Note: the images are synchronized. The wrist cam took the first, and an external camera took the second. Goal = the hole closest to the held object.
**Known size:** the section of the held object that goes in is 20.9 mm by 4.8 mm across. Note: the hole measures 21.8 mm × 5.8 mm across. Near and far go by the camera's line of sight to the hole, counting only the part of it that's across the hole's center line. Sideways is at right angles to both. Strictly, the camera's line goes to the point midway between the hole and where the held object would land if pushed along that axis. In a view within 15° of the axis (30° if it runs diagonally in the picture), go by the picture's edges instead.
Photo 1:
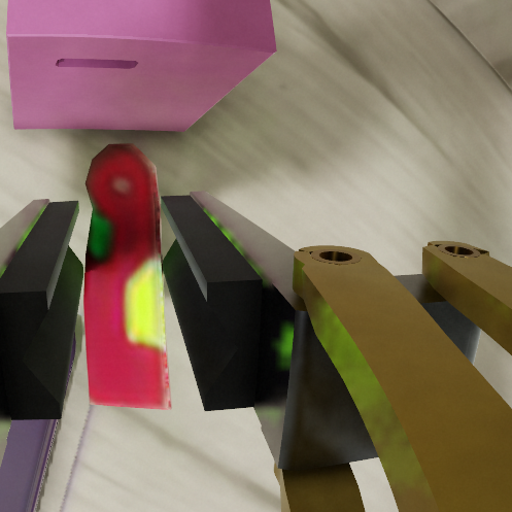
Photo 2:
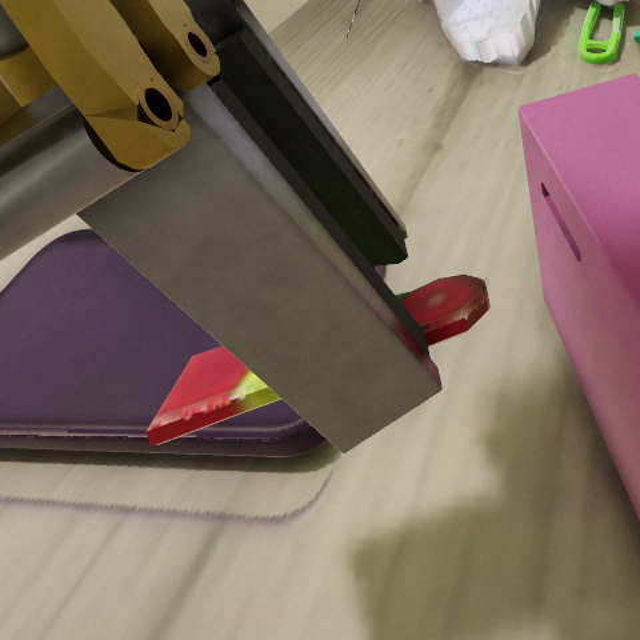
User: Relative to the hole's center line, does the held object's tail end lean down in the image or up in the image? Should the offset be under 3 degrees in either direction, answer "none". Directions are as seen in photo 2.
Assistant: none
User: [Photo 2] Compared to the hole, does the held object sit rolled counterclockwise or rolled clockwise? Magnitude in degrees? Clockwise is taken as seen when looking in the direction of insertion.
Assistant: counterclockwise, 30 degrees
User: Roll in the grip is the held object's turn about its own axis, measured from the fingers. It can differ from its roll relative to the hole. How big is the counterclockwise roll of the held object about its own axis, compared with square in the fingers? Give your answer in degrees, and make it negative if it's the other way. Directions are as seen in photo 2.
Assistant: 20
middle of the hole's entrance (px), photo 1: (96, 63)
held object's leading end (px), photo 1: (120, 143)
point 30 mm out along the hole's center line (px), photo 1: (99, 173)
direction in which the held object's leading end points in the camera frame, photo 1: [-0.04, -1.00, -0.02]
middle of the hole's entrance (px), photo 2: (559, 220)
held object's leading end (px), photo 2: (489, 291)
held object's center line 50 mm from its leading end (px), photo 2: (270, 365)
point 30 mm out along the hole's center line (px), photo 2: (436, 258)
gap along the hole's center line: 21 mm
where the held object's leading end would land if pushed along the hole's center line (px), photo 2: (574, 264)
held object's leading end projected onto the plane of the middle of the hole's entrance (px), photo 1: (117, 73)
